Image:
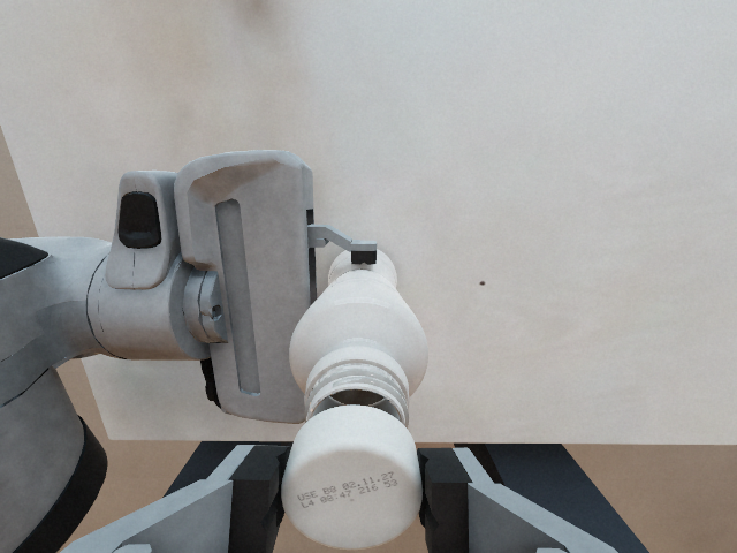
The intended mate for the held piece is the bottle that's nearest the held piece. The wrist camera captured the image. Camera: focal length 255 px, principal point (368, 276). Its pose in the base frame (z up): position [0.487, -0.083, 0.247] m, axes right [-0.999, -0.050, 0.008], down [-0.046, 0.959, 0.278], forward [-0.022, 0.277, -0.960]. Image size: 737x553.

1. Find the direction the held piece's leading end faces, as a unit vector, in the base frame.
[-0.01, 0.04, -1.00]

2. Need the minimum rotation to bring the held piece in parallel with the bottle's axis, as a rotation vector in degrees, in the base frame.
[-2, 0, 0]

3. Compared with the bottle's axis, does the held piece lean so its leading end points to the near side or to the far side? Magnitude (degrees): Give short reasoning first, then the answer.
If it were straight, the held piece would be seen about 51° from end-on
It's seen about 49° from end-on
Its rear end leans 51 - 49 = 2° to the near side, so its leading end points to the far side
Answer: Far side, 2°

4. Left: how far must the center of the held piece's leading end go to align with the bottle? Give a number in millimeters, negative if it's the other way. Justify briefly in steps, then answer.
Leading end at (354, 456), bottle at (355, 428)
Gap along the axis ≈ 6.4 mm
Pushed straight on, it lands at (355, 438)
Its miss has a component of 0.3 px left
Scale that way ≈ 3.0 px/mm
Offset = 0.3 / 3.0 = 0.1 mm
Answer: -0.1

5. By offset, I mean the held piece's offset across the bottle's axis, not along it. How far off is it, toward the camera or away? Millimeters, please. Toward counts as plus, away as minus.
-4.2 mm

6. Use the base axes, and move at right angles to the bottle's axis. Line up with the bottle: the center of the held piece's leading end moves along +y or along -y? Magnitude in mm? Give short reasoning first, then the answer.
Move right ≈ 0.1 mm, along [-1.00, 0.00, 0.00]
Move to the far side ≈ -4.2 mm, along [0.00, 1.00, 0.00]
y: 0.1 × 0.0 + -4.2 × 1.0 = -4.2 mm
Answer: -y, 4.2 mm
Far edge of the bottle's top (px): (354, 466)
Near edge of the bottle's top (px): (357, 385)
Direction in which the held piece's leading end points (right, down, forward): [0.00, -0.24, 0.97]
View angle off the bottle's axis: 47°
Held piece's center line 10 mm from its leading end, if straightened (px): (352, 491)
